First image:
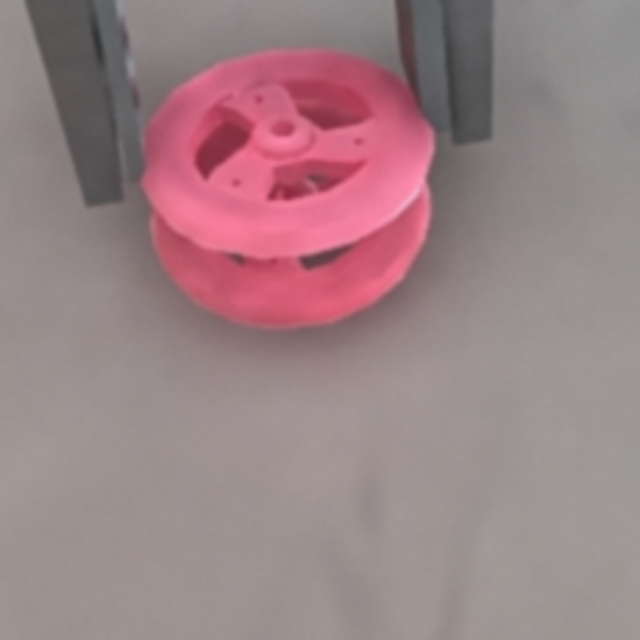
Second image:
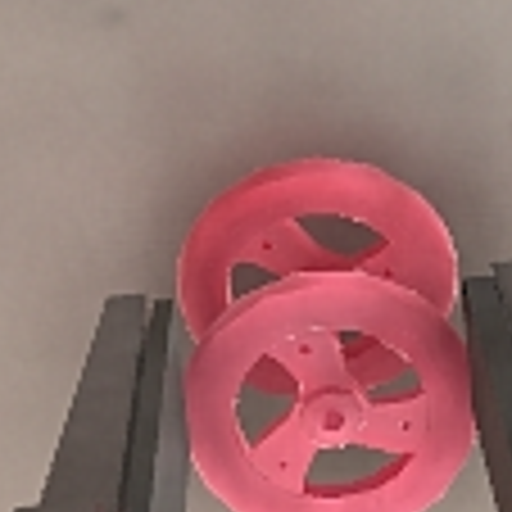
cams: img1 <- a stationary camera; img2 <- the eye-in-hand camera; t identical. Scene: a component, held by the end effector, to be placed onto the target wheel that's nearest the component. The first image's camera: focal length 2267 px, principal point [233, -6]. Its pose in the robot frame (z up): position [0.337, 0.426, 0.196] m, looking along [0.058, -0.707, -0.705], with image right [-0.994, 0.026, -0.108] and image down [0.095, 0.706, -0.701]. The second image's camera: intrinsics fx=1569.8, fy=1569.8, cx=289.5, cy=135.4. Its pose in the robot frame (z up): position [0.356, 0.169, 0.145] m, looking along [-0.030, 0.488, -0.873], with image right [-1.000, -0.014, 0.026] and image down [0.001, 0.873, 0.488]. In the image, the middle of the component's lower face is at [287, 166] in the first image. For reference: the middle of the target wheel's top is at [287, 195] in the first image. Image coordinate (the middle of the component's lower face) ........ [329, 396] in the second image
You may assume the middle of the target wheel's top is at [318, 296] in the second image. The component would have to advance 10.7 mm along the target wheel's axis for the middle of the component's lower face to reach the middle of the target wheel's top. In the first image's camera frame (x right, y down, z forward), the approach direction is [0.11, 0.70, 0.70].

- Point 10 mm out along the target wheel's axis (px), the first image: [279, 135]
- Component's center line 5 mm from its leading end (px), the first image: [282, 129]
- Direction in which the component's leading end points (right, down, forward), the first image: [0.12, 0.81, 0.58]
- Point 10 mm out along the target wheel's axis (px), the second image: [322, 352]
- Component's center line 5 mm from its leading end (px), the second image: [331, 421]
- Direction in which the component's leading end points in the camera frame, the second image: [-0.02, -0.34, 0.94]
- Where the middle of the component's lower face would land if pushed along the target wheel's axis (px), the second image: [324, 334]
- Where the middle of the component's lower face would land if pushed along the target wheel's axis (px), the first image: [296, 231]

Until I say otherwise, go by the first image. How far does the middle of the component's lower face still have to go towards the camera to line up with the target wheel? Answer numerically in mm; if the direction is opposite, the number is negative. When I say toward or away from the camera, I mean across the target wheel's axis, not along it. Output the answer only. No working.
-5

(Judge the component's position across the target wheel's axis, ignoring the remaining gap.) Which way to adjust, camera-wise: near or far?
Far.

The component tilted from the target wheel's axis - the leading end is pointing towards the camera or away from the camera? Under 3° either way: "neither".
Towards

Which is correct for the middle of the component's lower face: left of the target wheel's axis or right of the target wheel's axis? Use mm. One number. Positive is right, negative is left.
0

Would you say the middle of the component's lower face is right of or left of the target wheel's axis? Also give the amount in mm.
0 mm

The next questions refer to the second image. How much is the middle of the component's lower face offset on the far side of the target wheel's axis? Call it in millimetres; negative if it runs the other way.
5

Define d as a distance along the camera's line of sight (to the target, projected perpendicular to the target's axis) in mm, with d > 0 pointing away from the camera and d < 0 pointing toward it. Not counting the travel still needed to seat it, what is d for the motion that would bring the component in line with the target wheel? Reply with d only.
-5
